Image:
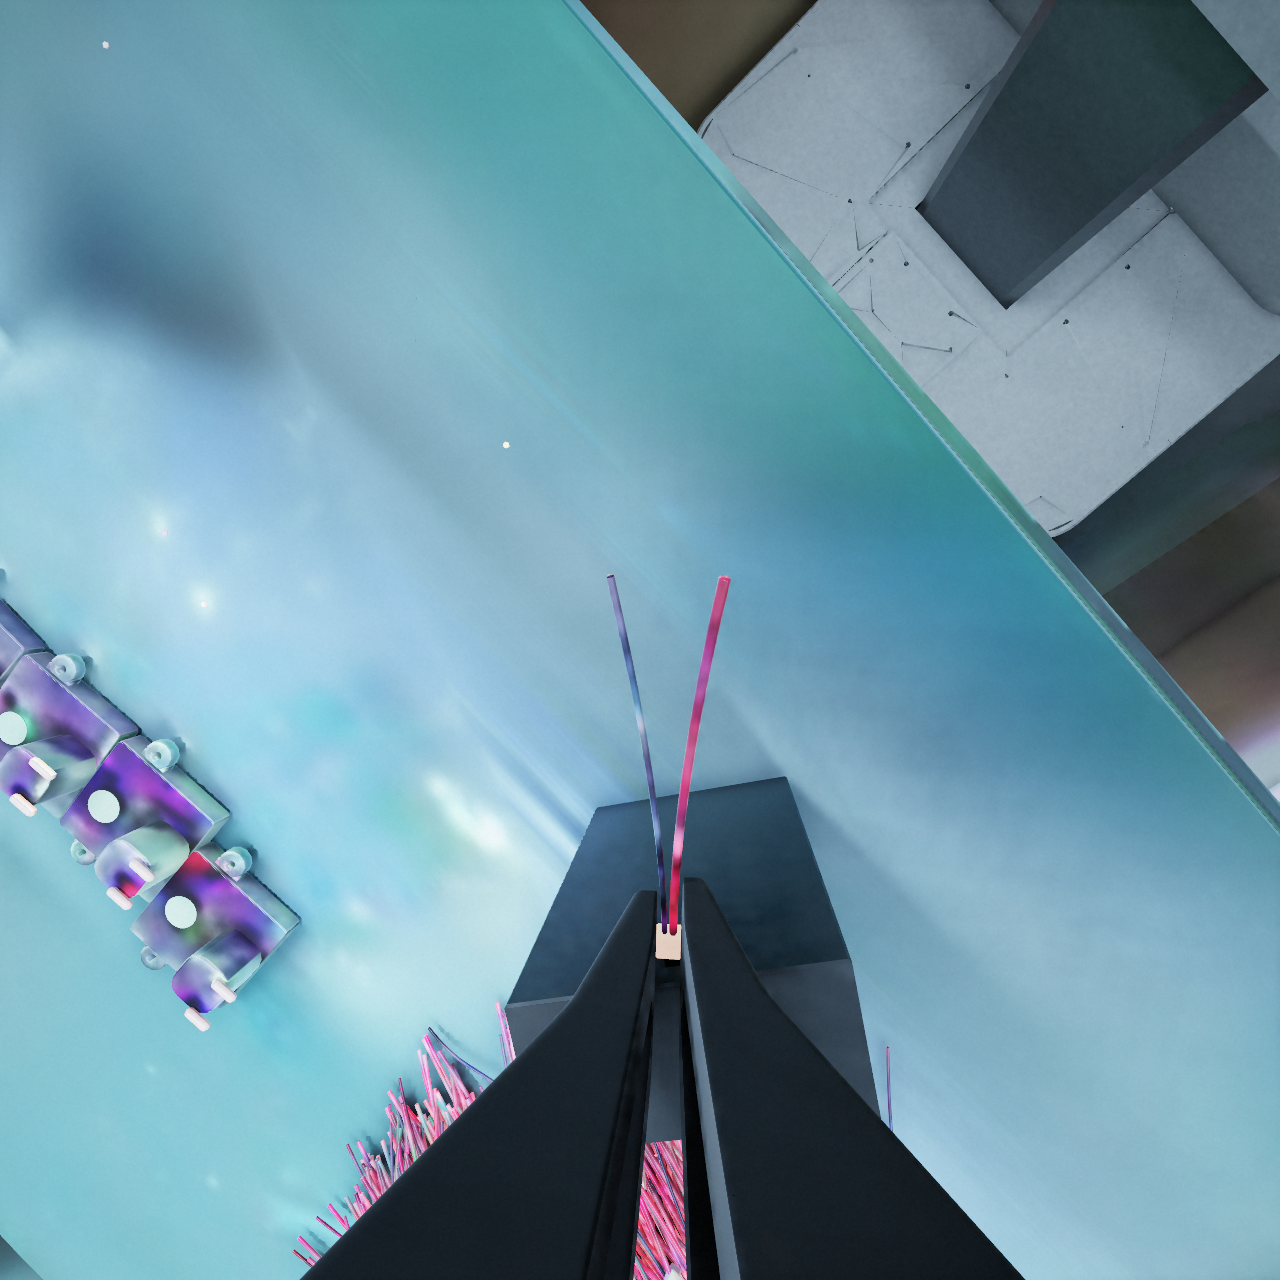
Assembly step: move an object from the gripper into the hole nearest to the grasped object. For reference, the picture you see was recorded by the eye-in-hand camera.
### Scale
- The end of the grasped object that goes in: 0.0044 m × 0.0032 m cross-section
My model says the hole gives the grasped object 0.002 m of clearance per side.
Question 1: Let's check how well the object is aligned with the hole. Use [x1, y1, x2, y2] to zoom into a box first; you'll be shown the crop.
[570, 800, 790, 1020]
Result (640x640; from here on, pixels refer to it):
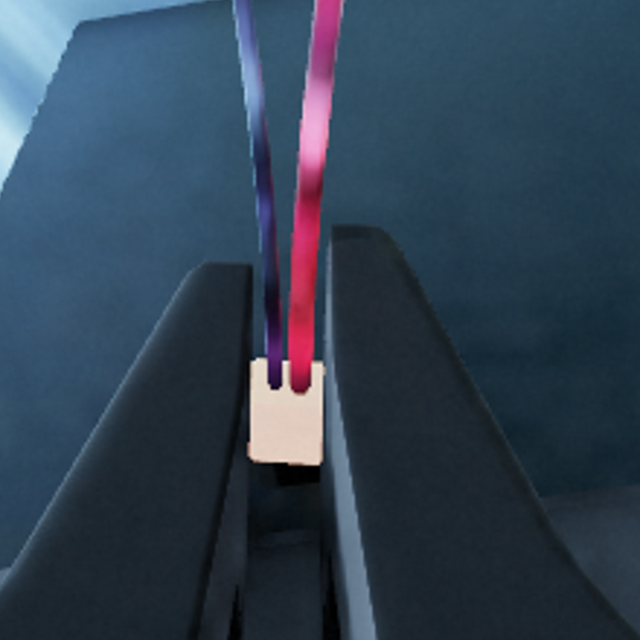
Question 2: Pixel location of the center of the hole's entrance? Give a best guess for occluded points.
(334, 444)
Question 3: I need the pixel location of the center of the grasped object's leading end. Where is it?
(287, 438)
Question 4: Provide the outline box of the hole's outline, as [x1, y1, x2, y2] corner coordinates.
[257, 400, 407, 490]
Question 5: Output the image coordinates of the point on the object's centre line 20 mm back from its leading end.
(290, 234)
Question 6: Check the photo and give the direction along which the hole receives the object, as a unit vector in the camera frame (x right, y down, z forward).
[0.20, 0.98, 0.09]
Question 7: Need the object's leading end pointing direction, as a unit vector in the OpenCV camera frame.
[0.02, 0.79, 0.61]
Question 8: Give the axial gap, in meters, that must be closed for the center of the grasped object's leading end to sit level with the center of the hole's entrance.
0.0010 m
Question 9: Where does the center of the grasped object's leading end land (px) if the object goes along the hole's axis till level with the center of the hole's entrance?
(291, 456)
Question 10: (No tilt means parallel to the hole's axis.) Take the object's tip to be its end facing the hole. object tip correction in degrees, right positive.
7
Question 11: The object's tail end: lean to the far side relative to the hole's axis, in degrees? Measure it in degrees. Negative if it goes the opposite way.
-33
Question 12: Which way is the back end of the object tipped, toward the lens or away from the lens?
Toward the lens
